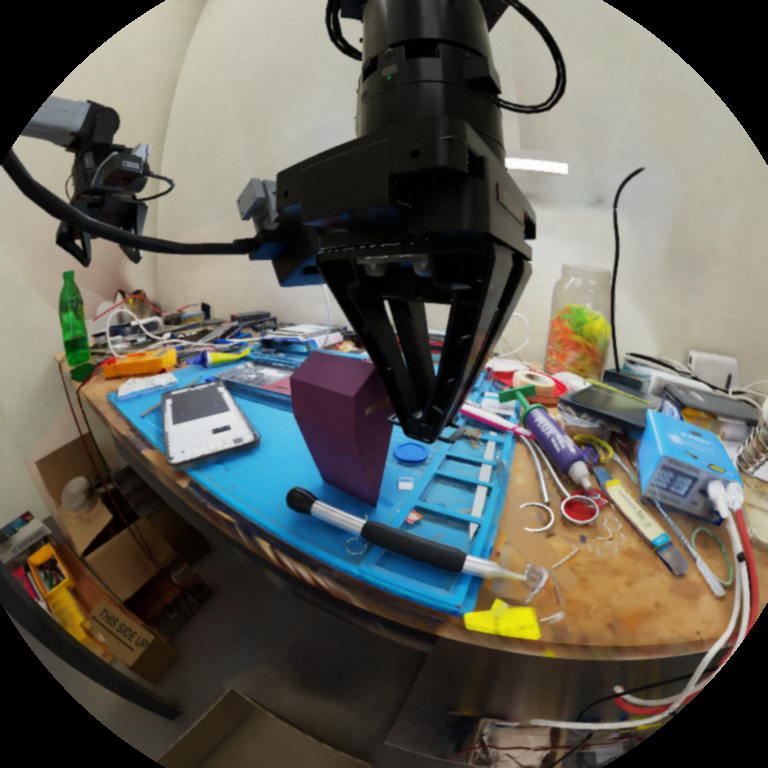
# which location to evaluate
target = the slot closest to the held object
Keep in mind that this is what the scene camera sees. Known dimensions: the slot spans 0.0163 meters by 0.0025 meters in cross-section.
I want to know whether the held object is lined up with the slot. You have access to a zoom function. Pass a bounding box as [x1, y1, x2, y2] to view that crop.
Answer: [330, 330, 490, 490]
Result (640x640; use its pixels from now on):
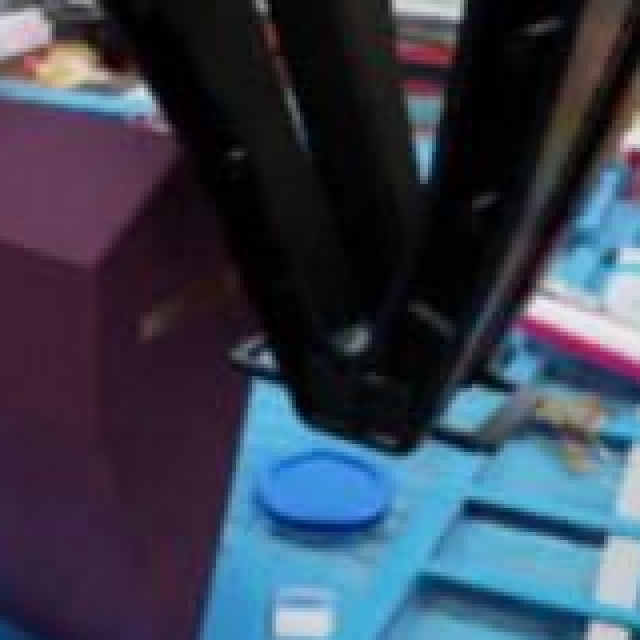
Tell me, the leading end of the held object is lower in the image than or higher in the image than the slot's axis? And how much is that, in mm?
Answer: lower, 1.8 mm
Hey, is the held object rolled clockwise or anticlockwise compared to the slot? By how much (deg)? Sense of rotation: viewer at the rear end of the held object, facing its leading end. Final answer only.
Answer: clockwise, 1°
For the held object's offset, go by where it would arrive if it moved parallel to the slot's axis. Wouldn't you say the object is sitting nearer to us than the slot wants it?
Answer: No
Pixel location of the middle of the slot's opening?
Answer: (190, 302)
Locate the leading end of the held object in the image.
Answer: (259, 339)
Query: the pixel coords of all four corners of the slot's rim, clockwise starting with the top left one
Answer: (147, 316), (229, 271), (228, 290), (147, 336)
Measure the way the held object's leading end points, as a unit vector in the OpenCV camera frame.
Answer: [-0.82, -0.22, 0.53]
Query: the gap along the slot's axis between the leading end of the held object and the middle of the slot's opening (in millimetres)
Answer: 8.1 mm
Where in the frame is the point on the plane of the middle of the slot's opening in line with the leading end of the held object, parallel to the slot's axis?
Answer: (202, 322)
